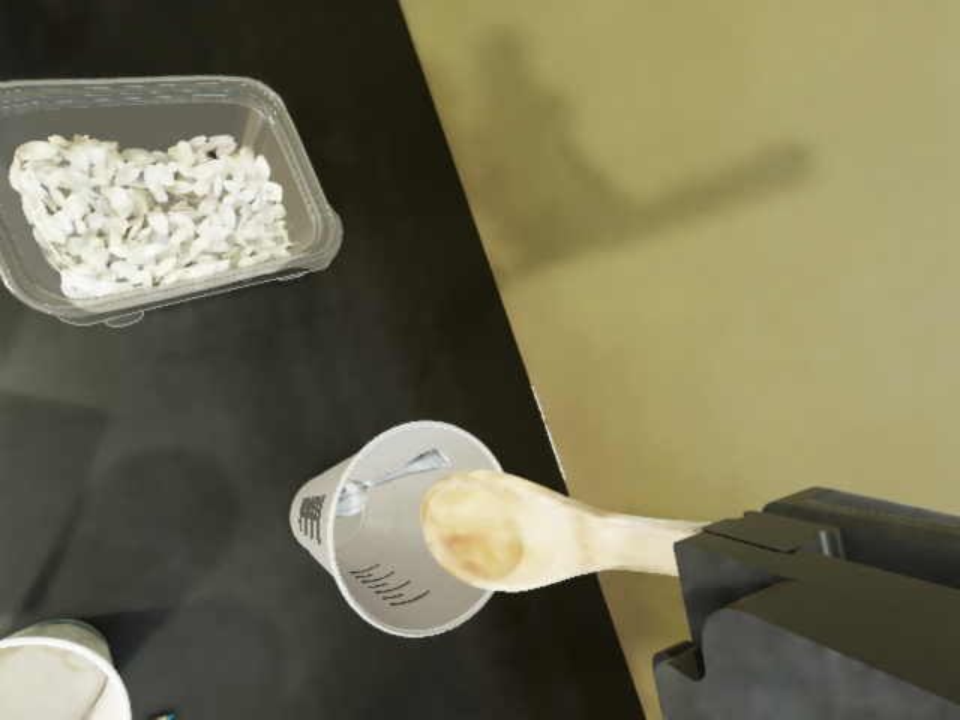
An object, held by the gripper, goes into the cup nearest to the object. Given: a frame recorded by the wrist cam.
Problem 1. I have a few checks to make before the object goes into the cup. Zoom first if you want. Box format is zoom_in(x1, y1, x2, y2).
zoom_in(240, 250, 710, 720)
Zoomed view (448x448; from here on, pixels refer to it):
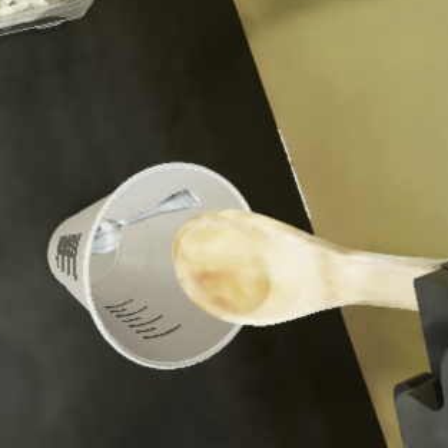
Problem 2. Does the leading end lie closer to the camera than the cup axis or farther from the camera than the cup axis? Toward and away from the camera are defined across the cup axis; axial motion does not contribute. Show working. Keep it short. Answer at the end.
Leading end at [178, 262], cup at [182, 260]
Gap along the axis ≈ 11.2 mm
Pushed straight in, it lands at [168, 261]
Its miss has a component of 13.9 px closer to the camera
Scale that way ≈ 1.82 px/mm
Offset = 13.9 / 1.82 = 7.6 mm
=> closer
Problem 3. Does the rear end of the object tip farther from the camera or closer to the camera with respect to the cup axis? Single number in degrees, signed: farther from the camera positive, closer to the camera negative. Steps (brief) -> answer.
If it were straight, the object would be seen about 26° from end-on
It's seen about 34° from end-on
Its rear end leans 34 - 26 = 8° farther from the camera, so its leading end points closer to the camera
=> 8
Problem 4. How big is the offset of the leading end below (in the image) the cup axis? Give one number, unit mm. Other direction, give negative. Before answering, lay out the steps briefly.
Leading end at [178, 262], cup at [182, 260]
Gap along the axis ≈ 11.2 mm
Pushed straight in, it lands at [168, 261]
Its miss has a component of 2.5 px down in the image
Scale that way ≈ 2.12 px/mm
Offset = 2.5 / 2.12 = 1.2 mm
=> 1.2
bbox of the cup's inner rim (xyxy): [89, 166, 259, 363]
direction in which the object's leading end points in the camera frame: [-0.63, 0.17, 0.76]
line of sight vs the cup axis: 26°
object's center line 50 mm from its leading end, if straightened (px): [233, 269]
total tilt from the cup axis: 8°
